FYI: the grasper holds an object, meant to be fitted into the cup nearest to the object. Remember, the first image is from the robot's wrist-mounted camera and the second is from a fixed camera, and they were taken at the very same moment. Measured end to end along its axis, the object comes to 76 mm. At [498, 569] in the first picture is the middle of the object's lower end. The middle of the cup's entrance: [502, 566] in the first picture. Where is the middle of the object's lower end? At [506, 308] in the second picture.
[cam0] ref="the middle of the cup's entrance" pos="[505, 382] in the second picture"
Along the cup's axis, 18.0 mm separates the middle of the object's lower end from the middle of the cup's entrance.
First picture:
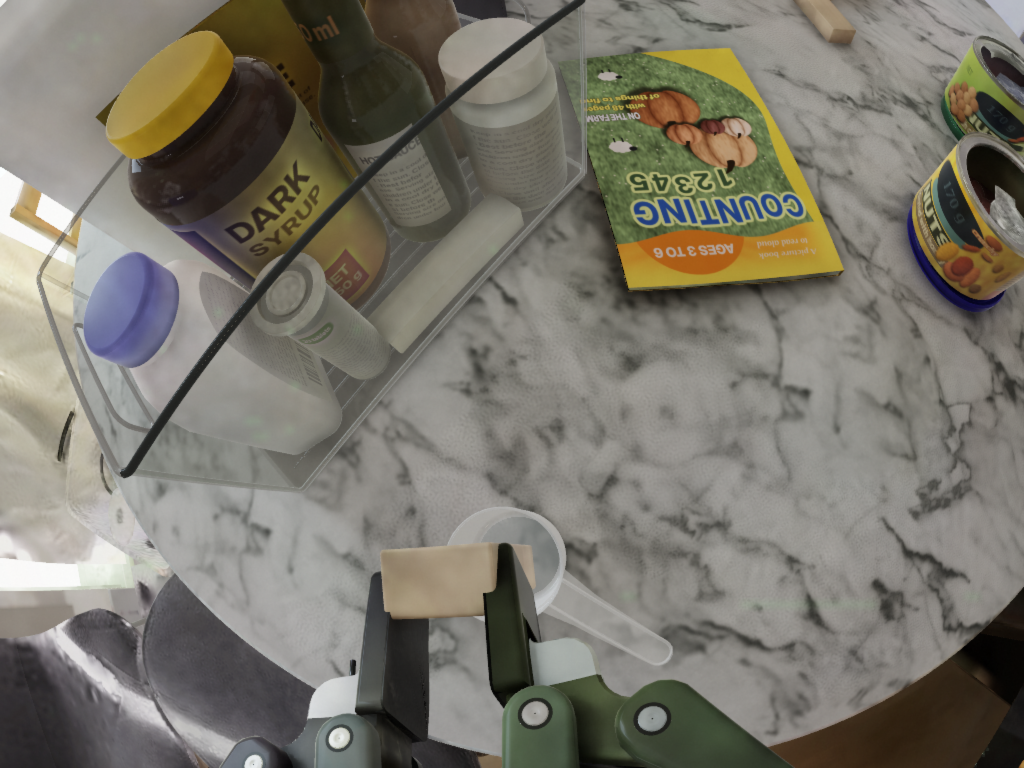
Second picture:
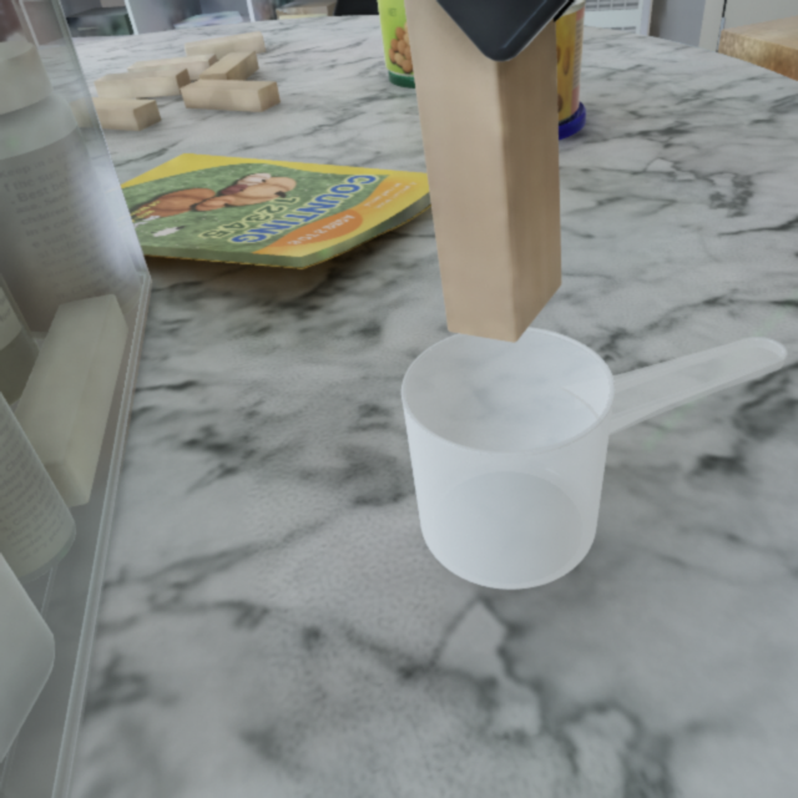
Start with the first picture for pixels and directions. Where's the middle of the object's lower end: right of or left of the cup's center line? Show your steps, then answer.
Leading end at [498, 569], cup at [502, 566]
Gap along the axis ≈ 18.0 mm
Pushed straight in, it lands at [506, 565]
Its miss has a component of 4.5 px right
Scale that way ≈ 2.57 px/mm
Offset = 4.5 / 2.57 = 1.8 mm
So: right

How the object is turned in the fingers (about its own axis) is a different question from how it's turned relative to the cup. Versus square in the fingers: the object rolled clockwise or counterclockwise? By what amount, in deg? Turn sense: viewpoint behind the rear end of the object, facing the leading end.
clockwise, 8 degrees

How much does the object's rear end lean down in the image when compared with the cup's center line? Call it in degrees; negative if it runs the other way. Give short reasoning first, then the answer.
Leading end at [498, 569]
50 mm back along its center line: [465, 576]
If it were straight, that would be at [465, 589]
The difference has a component of 12.7 px up in the image
At about 3.79 px/mm, that's 12.7 / 3.79 = 3.4 mm
Its rear end leans asin(3.4 / 50) = 4° that way, so its leading end points down in the image
So: -4

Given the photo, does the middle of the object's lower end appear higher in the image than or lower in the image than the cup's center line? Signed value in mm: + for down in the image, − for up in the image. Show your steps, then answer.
Leading end at [498, 569], cup at [502, 566]
Gap along the axis ≈ 18.0 mm
Pushed straight in, it lands at [506, 565]
Its miss has a component of 1.7 px up in the image
Scale that way ≈ 2.53 px/mm
Offset = 1.7 / 2.53 = 0.7 mm
So: -0.7
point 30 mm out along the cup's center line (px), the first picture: [487, 575]
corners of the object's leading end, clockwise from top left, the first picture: [462, 551], [531, 544], [536, 588], [466, 593]
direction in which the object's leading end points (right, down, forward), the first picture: [0.15, 0.32, 0.94]
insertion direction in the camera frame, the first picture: [0.15, 0.25, 0.96]
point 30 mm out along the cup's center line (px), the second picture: [504, 261]
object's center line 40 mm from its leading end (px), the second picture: [491, 110]
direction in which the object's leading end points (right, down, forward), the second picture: [0.16, 0.80, 0.58]
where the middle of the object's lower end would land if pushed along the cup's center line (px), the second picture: [507, 377]

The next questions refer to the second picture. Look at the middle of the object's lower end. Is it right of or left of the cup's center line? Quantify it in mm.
right, 0.3 mm
